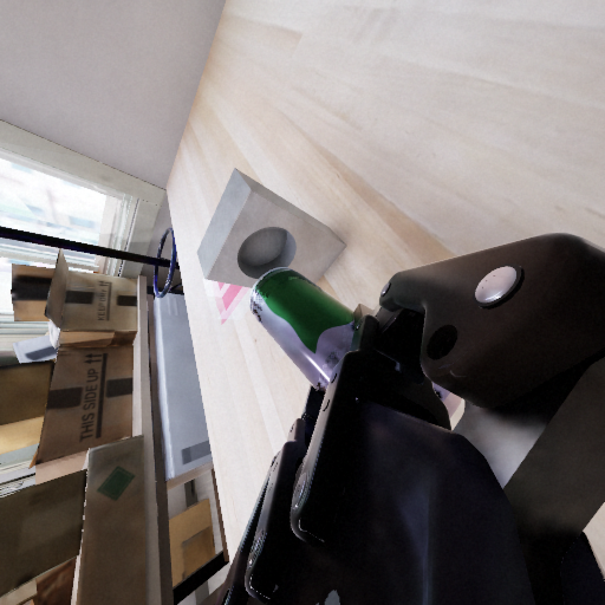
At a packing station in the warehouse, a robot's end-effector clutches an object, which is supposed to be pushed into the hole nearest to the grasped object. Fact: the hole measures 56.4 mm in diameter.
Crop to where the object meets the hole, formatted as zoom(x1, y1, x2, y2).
zoom(150, 140, 400, 390)
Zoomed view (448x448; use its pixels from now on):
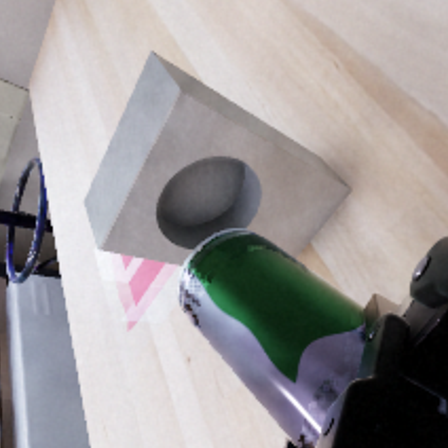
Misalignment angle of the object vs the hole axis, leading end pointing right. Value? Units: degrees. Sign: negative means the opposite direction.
-14
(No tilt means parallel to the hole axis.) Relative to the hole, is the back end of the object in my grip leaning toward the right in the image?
Yes
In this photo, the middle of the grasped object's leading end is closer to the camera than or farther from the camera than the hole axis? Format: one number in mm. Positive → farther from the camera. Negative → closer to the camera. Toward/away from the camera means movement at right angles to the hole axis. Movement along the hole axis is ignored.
9.0
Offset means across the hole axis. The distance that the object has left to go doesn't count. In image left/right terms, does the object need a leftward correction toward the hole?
No
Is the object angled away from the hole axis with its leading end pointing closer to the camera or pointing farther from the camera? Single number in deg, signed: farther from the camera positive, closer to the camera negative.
8
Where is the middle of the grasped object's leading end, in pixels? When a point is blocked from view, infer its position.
(225, 277)
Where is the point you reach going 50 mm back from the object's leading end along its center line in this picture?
(292, 338)
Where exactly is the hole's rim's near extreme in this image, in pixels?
(188, 164)
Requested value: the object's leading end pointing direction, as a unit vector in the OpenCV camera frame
[-0.61, -0.50, 0.61]
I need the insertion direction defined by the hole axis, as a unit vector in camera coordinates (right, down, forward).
[-0.45, -0.71, 0.54]
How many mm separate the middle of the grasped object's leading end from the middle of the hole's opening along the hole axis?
36.5 mm
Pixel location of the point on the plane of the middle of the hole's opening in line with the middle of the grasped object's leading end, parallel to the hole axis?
(199, 229)
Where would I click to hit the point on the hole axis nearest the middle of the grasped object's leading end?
(240, 254)
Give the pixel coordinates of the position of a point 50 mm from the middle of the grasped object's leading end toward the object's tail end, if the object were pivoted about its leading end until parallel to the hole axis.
(272, 362)
